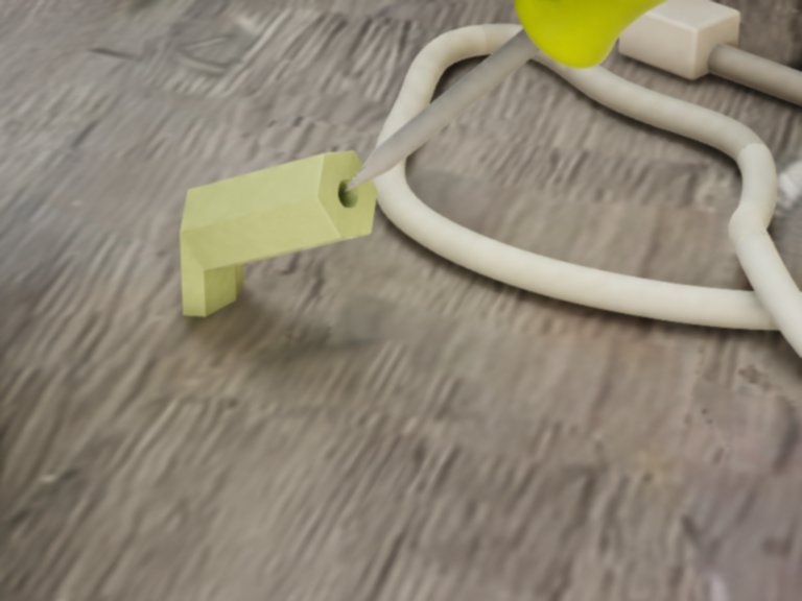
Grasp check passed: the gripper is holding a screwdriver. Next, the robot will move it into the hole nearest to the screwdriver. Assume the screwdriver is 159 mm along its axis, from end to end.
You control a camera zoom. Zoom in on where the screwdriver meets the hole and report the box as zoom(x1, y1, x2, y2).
zoom(300, 80, 440, 220)
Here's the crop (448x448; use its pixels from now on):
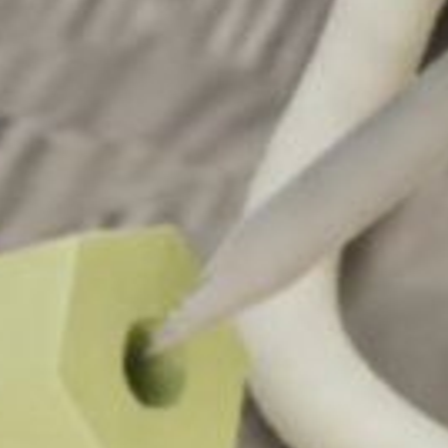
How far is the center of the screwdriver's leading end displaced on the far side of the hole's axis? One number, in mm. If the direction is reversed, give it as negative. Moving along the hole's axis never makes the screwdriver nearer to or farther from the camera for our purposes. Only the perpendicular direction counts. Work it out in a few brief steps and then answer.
Leading end at (161, 337), hole at (154, 363)
Gap along the axis ≈ 1.2 mm
Pushed straight in, it lands at (147, 340)
Its miss has a component of 1.4 px nearer to the camera
Scale that way ≈ 8.92 px/mm
Offset = 1.4 / 8.92 = 0.2 mm
So: -0.2
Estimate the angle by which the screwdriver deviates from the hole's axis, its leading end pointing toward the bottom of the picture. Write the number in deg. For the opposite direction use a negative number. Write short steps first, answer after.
Leading end at (161, 337)
20 mm back along its center line: (334, 197)
If it were straight, that would be at (386, 280)
The difference has a component of 92.9 px toward the top of the picture
At about 14.81 px/mm, that's 92.9 / 14.81 = 6.3 mm
Its tail end leans asin(6.3 / 20) = 18° that way, so its leading end points toward the bottom of the picture
So: 18
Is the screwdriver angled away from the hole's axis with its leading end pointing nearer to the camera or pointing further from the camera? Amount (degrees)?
6 degrees further
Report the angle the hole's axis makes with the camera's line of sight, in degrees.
52
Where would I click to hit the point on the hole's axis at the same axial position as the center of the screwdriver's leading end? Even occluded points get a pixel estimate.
(168, 359)
